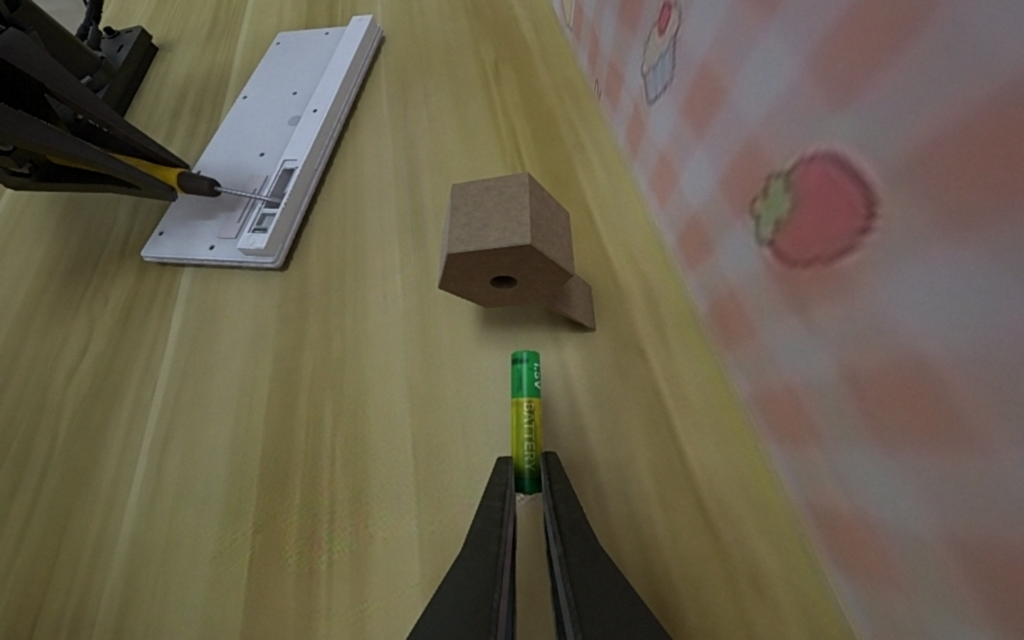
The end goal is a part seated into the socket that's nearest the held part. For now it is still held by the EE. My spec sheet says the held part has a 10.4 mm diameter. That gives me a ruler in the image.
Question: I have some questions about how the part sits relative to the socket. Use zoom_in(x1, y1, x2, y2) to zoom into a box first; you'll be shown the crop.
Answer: zoom_in(370, 190, 670, 490)
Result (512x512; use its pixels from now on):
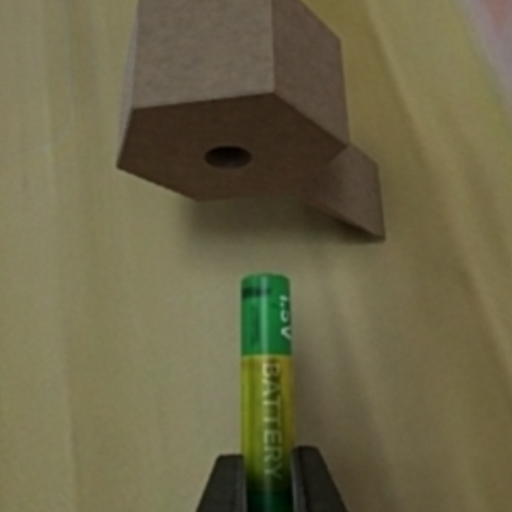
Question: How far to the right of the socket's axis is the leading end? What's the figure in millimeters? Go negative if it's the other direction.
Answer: 7.9
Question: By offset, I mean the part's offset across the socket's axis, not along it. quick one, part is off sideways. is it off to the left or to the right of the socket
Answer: to the right
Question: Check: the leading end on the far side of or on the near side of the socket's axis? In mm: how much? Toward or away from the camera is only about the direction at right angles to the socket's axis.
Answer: 2.2 mm to the near side
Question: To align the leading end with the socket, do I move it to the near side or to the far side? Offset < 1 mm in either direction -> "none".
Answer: far side
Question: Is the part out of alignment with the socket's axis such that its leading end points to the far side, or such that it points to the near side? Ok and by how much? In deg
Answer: 1° to the near side
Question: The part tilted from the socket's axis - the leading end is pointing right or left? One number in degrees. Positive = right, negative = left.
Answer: 0
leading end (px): [265, 278]
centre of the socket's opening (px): [228, 158]
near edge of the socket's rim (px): [227, 146]
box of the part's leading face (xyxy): [240, 272, 289, 284]
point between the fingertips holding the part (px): [268, 470]
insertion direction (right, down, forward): [-0.01, -0.94, 0.35]
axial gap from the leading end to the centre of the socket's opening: 29.8 mm
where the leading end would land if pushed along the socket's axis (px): [262, 153]
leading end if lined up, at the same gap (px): [227, 281]
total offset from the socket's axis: 8.2 mm
